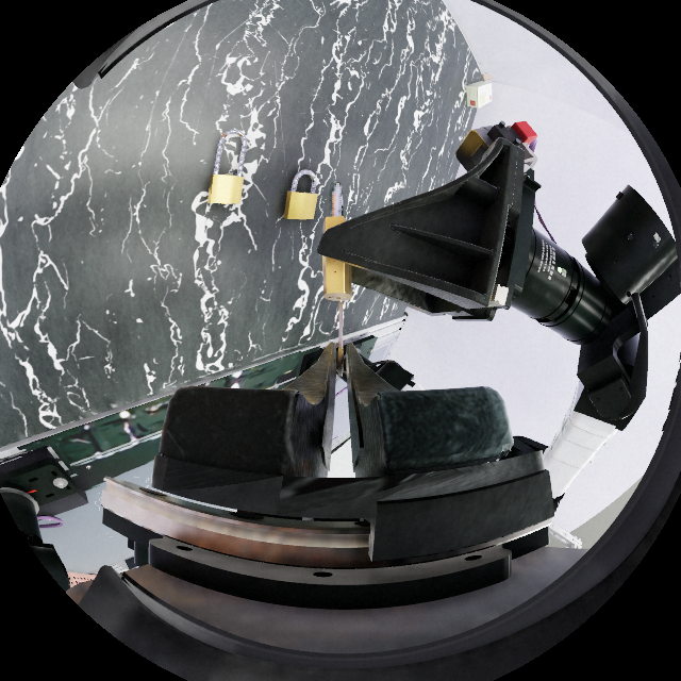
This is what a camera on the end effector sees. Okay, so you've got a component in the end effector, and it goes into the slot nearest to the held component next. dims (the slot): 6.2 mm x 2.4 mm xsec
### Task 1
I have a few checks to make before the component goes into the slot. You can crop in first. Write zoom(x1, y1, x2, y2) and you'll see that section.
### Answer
zoom(290, 280, 400, 390)
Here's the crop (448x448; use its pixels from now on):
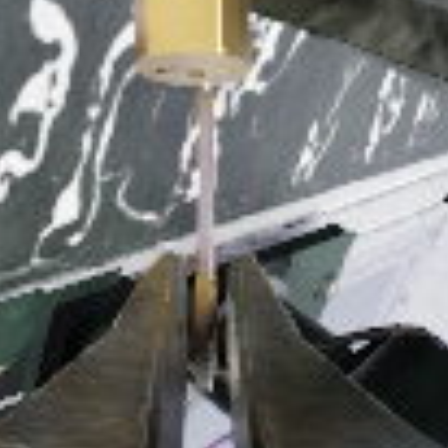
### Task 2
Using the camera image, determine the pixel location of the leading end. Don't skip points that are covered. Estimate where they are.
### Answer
(205, 88)
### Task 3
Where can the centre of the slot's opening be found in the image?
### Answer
(194, 73)
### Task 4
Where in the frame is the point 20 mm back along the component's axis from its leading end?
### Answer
(205, 232)
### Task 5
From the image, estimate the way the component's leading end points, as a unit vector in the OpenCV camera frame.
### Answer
[0.00, -1.00, -0.02]
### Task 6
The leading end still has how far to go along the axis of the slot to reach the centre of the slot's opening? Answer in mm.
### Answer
2.1 mm
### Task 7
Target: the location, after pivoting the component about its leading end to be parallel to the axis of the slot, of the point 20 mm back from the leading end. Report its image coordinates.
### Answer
(207, 232)
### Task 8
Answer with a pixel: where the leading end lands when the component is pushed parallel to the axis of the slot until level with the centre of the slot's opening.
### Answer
(205, 73)
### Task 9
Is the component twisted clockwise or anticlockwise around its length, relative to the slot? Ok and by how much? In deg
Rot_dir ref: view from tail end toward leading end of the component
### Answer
Can't tell exactly from this view: somewhere between 33° clockwise and 20° anticlockwise. I'd look again from closer, or from another side.
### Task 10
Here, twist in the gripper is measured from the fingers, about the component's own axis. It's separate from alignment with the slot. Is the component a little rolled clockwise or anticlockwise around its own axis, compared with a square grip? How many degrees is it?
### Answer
Hard to tell from this view: somewhere between 42° clockwise and 11° anticlockwise. A closer look or another angle would help.
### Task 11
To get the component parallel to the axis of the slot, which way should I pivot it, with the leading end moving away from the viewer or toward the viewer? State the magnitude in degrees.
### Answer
4° toward
